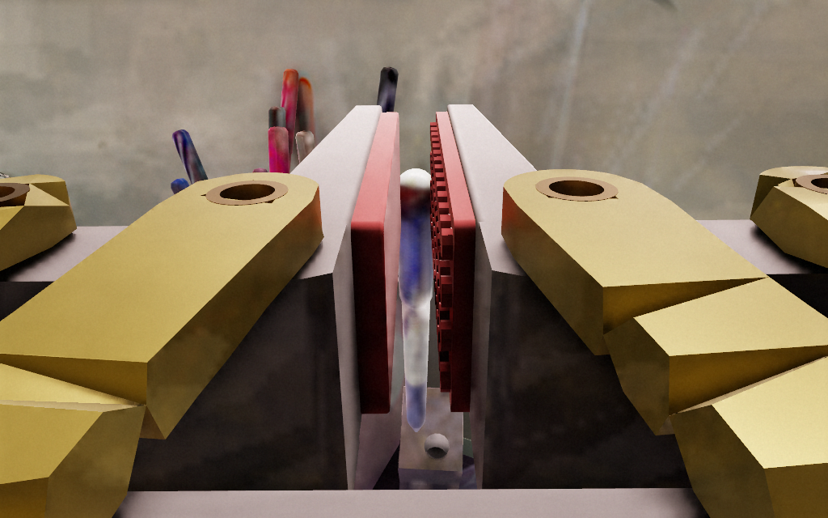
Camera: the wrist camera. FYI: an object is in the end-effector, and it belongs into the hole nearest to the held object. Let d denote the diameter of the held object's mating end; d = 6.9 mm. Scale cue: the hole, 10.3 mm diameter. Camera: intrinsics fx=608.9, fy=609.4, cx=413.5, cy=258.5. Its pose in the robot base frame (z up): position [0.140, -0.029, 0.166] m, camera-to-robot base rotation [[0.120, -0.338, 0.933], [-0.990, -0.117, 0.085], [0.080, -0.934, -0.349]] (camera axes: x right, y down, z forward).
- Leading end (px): (416, 430)
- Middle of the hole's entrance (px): (436, 445)
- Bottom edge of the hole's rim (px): (437, 458)
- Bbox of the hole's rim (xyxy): [424, 433, 449, 458]
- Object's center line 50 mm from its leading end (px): (416, 383)
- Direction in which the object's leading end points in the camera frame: [0.00, 0.54, 0.84]
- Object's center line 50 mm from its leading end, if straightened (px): (415, 385)
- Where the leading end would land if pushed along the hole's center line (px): (416, 441)
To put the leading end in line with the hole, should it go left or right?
Right
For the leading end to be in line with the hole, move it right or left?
Right
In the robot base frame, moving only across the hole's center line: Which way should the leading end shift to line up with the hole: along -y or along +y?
-y
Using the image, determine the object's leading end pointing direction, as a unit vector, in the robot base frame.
[0.61, 0.01, -0.79]
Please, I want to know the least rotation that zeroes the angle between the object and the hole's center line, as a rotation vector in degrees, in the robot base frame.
[0, -1, 0]
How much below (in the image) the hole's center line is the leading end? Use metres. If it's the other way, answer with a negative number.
-0.0017
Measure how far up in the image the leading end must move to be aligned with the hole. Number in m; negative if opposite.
-0.0017
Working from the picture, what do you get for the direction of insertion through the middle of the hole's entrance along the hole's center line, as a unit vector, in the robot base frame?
[0.62, 0.00, -0.78]
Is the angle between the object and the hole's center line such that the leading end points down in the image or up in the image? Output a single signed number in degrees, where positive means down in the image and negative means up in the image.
1
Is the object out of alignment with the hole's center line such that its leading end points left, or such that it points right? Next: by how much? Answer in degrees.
0°
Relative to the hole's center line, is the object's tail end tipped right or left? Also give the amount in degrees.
0°
